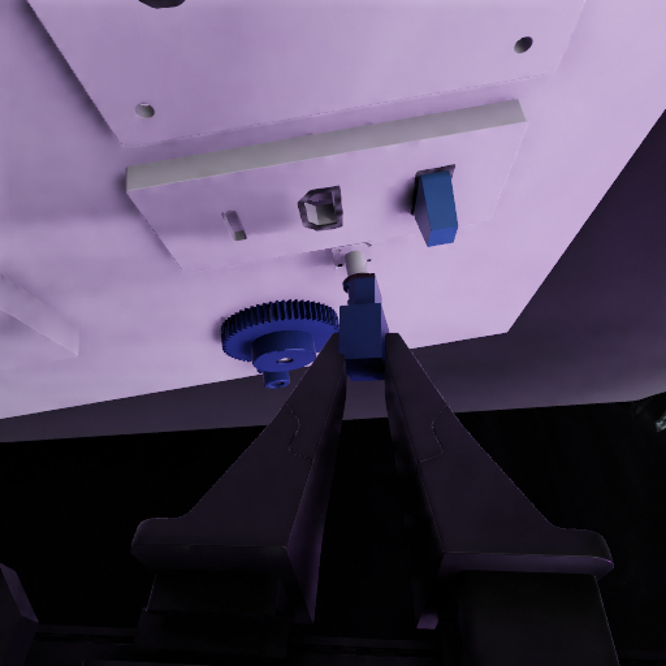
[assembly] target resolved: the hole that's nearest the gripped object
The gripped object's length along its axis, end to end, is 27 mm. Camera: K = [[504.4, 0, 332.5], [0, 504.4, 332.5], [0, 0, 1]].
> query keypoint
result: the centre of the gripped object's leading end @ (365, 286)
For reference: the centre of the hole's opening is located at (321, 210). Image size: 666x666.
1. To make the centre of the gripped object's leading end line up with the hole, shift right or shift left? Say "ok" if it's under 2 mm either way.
left
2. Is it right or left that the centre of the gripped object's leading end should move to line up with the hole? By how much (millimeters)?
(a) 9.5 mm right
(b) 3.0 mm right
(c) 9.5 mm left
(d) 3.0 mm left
c
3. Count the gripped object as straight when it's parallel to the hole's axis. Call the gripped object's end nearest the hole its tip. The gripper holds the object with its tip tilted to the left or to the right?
The tip is tilted to the right.
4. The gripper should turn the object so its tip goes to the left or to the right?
So the tip goes to the left.
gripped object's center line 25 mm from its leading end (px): (365, 364)
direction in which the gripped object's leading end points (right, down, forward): [0.03, -0.93, 0.37]
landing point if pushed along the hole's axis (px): (349, 205)
